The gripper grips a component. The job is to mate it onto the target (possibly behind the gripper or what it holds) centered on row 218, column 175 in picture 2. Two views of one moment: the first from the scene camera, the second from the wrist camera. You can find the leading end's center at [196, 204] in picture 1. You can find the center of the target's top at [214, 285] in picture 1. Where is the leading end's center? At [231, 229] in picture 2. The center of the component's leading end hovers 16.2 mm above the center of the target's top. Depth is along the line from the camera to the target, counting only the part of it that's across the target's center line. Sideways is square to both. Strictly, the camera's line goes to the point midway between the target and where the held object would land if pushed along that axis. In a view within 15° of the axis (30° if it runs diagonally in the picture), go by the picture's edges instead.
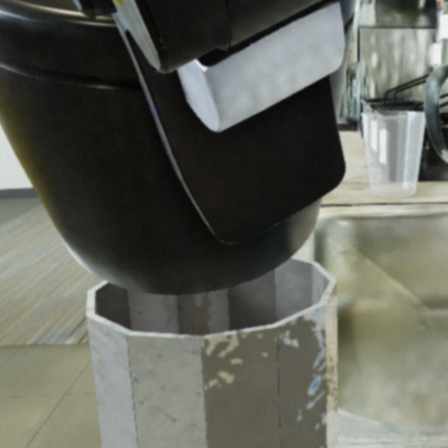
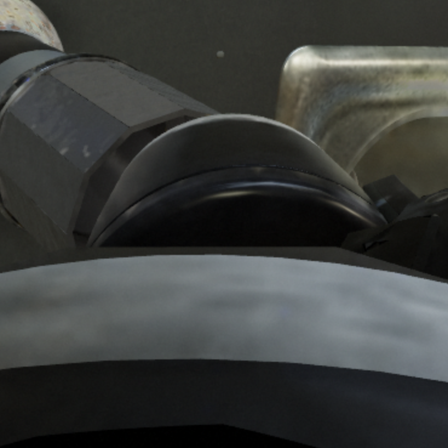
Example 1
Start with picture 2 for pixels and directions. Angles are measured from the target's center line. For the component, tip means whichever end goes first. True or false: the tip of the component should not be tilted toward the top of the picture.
True

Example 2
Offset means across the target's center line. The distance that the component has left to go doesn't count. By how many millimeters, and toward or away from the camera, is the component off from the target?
1.3 mm away from the camera.

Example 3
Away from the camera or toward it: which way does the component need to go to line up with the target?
toward

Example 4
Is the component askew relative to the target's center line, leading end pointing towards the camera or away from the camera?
Away

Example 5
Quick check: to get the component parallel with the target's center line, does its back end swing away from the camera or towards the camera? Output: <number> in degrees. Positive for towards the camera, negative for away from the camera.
-22
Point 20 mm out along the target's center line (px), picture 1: [208, 189]
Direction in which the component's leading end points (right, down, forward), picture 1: [-0.09, 0.74, 0.67]
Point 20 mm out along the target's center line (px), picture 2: [222, 254]
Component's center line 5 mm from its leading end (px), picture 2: [232, 239]
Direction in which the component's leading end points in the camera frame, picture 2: [-0.12, -0.33, 0.93]
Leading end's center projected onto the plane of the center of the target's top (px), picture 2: [192, 202]
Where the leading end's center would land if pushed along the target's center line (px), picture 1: [201, 279]
